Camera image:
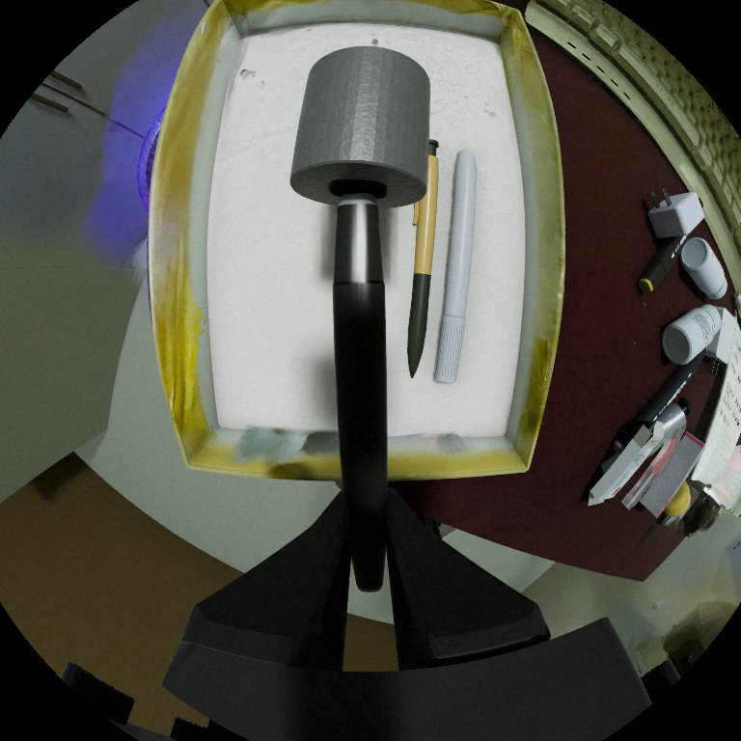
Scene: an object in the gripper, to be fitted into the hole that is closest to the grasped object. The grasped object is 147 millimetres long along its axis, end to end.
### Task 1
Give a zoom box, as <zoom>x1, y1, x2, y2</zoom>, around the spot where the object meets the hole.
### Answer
<zoom>220, 80, 490, 350</zoom>
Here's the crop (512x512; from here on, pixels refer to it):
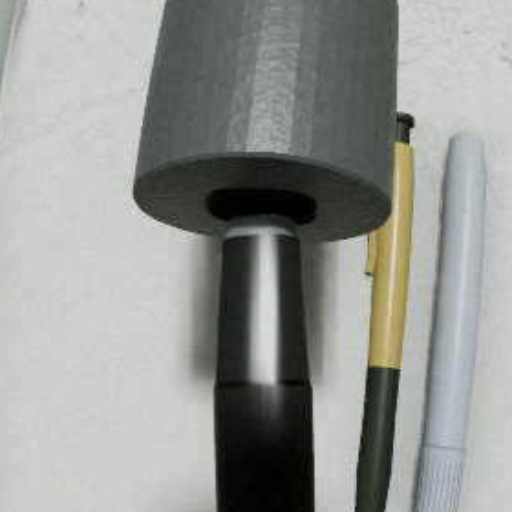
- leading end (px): (260,225)
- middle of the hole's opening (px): (261,208)
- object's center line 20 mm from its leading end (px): (263,350)
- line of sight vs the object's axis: 70°
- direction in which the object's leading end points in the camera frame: [-0.02, -0.97, -0.23]
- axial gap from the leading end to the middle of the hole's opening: 2.3 mm
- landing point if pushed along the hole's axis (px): (262,211)
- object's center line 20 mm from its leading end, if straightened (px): (250,350)
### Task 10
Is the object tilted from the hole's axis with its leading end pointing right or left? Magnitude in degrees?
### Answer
5° left
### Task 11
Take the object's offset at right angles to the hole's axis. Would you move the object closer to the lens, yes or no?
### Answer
Yes
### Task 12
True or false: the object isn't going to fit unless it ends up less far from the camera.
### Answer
True
